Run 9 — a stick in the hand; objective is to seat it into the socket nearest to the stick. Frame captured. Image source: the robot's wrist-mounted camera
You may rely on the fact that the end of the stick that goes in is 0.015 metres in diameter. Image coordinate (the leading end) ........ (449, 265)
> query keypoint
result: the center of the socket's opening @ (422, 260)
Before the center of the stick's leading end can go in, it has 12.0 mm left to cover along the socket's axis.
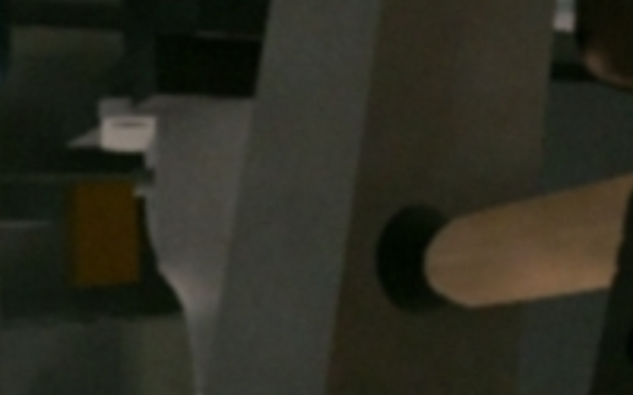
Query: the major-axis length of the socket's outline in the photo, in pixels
110
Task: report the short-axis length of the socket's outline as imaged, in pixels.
89
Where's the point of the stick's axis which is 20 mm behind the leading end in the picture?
(535, 248)
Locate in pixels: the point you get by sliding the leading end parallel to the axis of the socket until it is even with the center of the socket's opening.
(401, 268)
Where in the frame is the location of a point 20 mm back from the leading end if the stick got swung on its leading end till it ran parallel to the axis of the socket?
(538, 259)
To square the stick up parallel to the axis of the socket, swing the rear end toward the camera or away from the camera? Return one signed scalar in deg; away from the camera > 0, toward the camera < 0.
1
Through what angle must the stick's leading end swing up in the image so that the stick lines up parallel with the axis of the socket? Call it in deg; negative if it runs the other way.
5
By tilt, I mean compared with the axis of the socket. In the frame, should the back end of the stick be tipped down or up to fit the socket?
down
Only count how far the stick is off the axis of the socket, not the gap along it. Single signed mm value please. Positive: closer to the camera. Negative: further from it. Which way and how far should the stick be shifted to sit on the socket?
-4.3
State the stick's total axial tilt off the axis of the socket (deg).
5
